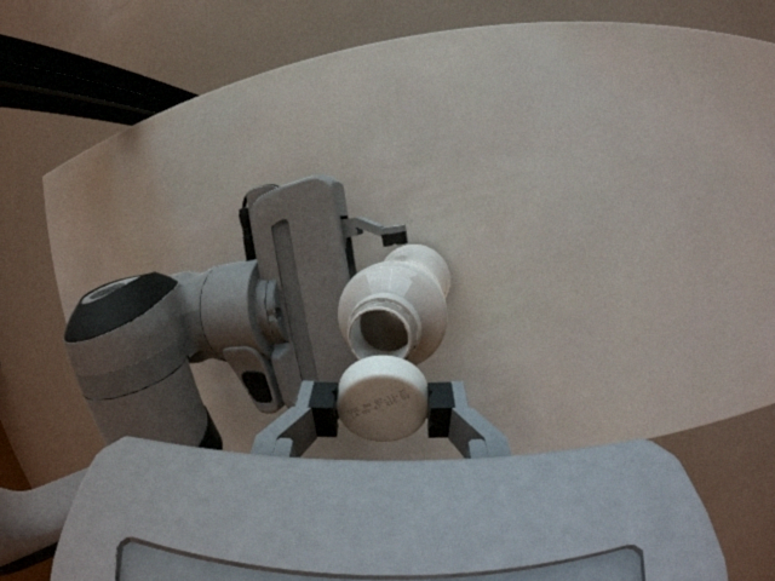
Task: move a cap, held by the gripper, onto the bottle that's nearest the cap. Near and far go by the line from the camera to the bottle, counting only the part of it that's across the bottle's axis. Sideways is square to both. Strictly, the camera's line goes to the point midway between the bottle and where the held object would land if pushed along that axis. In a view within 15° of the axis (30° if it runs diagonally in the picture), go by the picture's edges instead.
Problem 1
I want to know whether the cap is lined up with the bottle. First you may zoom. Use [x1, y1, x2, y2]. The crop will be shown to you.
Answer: [270, 270, 480, 480]
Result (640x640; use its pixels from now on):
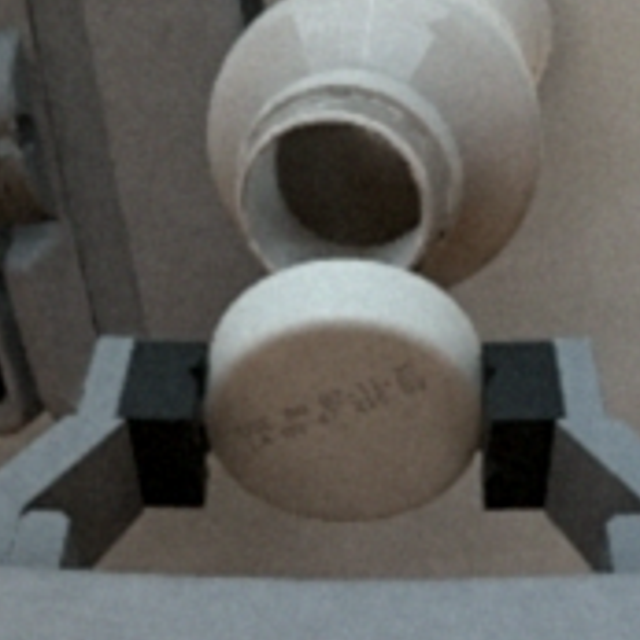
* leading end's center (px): (346, 370)
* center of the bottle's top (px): (332, 210)
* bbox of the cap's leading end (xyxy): [211, 258, 482, 469]
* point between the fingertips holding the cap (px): (345, 368)
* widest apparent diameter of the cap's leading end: 272 px
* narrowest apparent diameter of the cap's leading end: 210 px
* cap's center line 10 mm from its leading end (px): (344, 415)
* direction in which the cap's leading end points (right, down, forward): [0.01, -0.40, 0.92]
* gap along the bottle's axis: 33 mm
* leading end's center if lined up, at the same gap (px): (286, 284)
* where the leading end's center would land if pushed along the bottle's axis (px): (381, 285)
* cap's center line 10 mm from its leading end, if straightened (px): (332, 402)
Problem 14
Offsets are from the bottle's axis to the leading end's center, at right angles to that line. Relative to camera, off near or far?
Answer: Far
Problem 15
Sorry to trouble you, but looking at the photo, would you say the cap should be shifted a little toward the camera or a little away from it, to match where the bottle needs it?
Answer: toward
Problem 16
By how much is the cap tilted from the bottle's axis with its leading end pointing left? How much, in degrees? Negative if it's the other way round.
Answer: 13
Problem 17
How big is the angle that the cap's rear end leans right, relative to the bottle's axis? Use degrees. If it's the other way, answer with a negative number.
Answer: 13
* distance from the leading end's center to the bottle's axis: 15 mm
